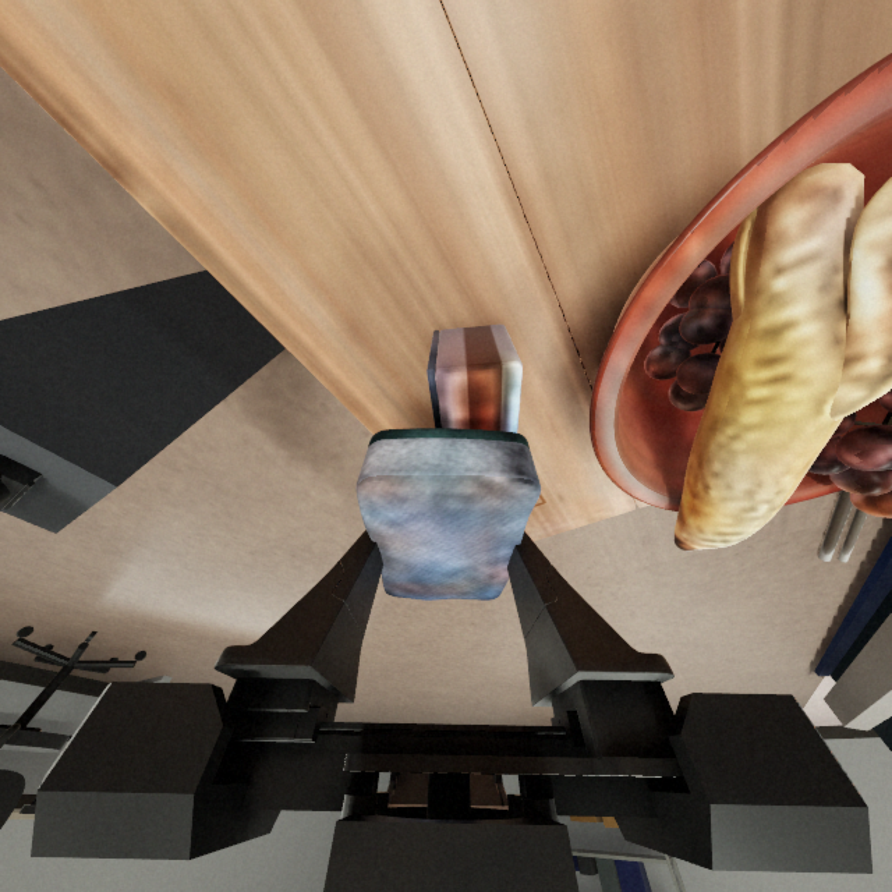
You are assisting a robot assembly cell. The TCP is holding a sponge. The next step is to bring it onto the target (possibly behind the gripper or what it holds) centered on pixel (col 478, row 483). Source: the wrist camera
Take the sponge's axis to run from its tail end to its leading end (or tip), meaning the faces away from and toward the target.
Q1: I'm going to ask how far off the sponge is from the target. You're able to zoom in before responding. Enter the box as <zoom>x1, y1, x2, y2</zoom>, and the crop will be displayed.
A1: <zoom>260, 230, 640, 610</zoom>
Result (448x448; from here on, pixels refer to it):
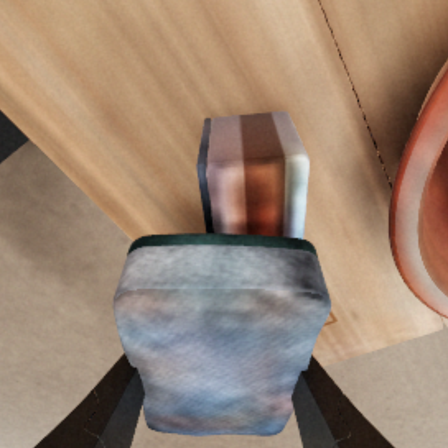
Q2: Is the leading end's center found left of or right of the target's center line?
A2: Left
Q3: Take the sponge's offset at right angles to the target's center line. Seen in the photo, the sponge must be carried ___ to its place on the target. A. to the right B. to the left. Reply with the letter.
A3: A
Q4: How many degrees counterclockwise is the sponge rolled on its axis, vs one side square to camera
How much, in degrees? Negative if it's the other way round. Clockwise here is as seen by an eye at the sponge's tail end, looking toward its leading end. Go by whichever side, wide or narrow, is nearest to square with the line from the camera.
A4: 0
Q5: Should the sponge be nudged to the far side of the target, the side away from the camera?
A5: No
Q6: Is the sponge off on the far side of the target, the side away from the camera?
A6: Yes
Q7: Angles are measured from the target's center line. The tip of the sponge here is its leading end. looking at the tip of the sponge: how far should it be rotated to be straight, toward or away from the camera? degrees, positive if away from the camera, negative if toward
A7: +3°
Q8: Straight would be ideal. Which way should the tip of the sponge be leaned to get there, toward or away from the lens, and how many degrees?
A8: Away from the lens, 3°
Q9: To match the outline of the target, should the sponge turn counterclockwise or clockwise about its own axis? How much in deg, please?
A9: Counterclockwise, 7°
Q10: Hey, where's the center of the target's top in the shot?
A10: [257, 298]
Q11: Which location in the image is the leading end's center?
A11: [219, 326]
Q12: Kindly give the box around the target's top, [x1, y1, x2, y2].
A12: [194, 155, 311, 378]
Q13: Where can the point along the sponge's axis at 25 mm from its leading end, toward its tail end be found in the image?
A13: [218, 379]
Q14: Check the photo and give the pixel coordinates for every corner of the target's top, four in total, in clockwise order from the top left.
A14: [194, 165], [311, 155], [295, 376], [227, 378]
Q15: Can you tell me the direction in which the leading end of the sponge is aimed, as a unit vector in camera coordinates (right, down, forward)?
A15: [0.01, -0.67, 0.74]
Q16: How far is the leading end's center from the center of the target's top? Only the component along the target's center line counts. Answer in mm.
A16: 15 mm
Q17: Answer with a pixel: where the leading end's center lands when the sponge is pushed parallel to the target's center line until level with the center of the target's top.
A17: [219, 302]
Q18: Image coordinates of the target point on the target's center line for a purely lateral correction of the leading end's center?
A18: [260, 322]
